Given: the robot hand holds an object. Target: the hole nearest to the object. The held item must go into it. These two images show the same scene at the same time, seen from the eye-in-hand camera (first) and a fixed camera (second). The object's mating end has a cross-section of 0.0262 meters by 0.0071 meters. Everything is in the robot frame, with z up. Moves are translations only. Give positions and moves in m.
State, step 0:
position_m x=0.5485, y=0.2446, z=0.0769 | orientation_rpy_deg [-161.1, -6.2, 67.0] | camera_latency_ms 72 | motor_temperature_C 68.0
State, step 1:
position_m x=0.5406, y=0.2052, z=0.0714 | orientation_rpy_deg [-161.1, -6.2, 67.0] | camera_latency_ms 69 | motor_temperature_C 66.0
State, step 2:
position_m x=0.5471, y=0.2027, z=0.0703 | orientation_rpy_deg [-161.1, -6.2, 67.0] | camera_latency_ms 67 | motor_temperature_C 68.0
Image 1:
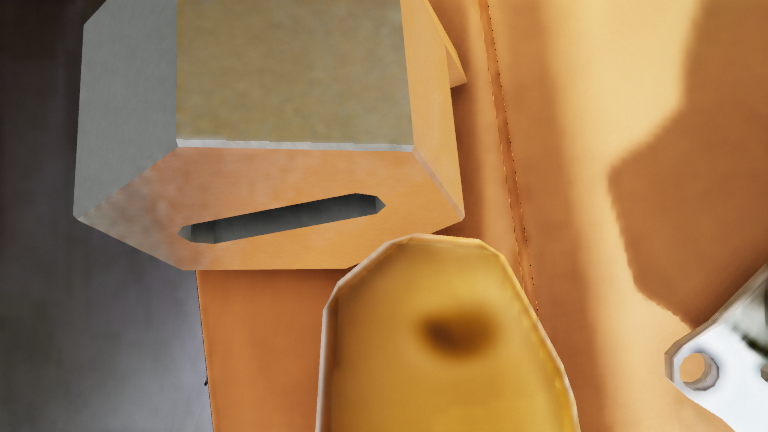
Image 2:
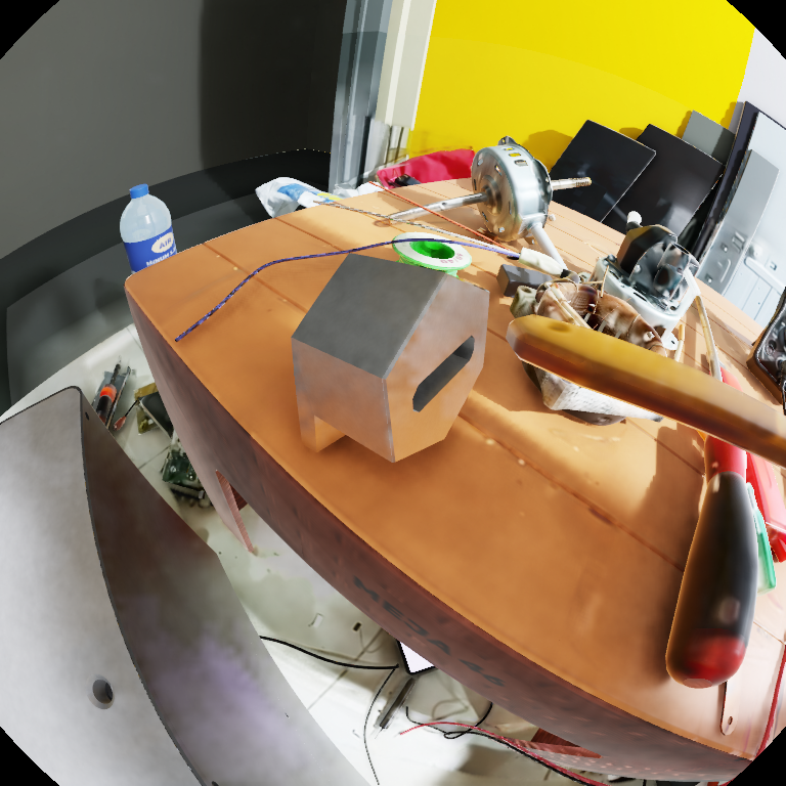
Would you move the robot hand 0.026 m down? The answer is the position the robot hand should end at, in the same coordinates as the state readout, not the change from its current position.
x=0.5471, y=0.2027, z=0.0443

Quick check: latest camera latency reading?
67 ms

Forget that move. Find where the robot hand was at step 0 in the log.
x=0.5485, y=0.2446, z=0.0769
